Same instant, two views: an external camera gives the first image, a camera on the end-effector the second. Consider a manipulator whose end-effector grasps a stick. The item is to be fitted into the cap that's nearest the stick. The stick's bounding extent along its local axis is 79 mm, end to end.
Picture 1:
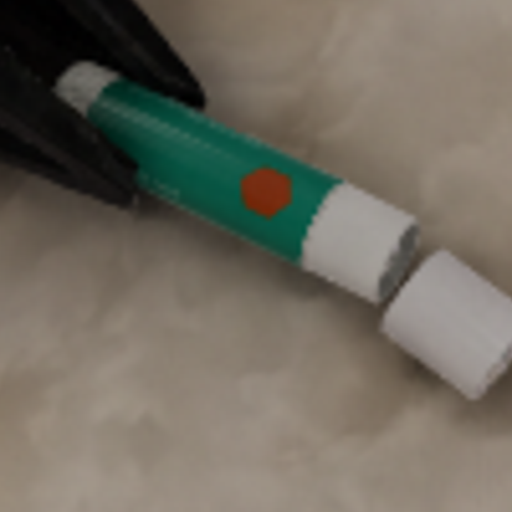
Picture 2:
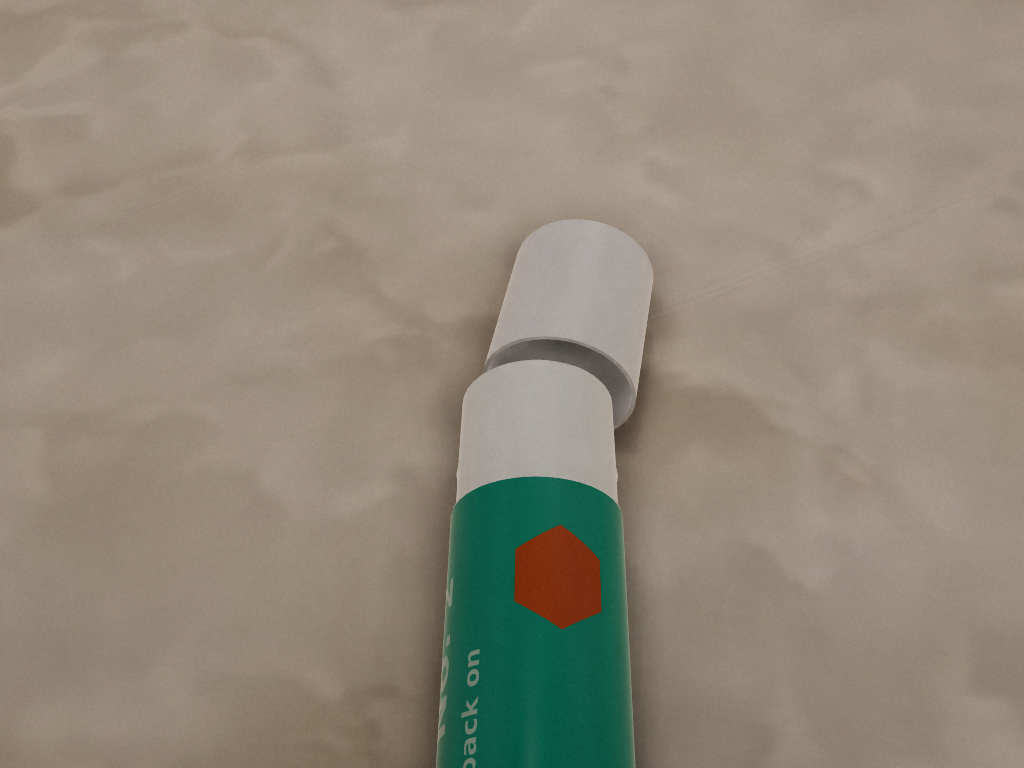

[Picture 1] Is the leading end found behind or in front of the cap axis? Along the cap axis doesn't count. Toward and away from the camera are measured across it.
In front
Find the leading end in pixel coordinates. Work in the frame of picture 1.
[398, 262]
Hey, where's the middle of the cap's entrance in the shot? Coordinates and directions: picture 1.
[413, 290]
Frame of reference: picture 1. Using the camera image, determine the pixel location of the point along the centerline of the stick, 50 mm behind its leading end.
[184, 157]
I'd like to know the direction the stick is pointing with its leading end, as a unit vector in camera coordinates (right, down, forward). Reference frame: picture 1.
[0.84, 0.46, -0.30]
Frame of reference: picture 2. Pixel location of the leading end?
[537, 403]
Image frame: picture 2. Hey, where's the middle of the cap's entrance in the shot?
[558, 390]
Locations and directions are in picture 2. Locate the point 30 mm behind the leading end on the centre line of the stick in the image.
[536, 641]
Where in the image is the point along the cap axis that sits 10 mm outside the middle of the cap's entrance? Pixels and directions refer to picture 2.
[544, 453]
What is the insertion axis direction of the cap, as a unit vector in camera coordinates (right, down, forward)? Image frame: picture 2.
[0.19, -0.75, 0.63]
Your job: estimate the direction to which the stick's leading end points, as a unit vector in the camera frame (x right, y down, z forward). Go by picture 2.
[0.02, -0.80, 0.60]
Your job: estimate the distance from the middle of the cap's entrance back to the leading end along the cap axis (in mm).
5.2 mm
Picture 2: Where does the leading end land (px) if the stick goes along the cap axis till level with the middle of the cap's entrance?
[544, 371]
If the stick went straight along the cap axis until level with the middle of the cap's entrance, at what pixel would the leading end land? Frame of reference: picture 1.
[420, 278]
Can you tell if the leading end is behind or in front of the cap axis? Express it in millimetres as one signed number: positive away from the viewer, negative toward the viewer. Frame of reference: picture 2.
-2.9
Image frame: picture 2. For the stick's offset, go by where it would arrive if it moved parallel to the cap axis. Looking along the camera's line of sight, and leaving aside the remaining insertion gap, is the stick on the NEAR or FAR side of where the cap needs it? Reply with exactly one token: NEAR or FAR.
NEAR
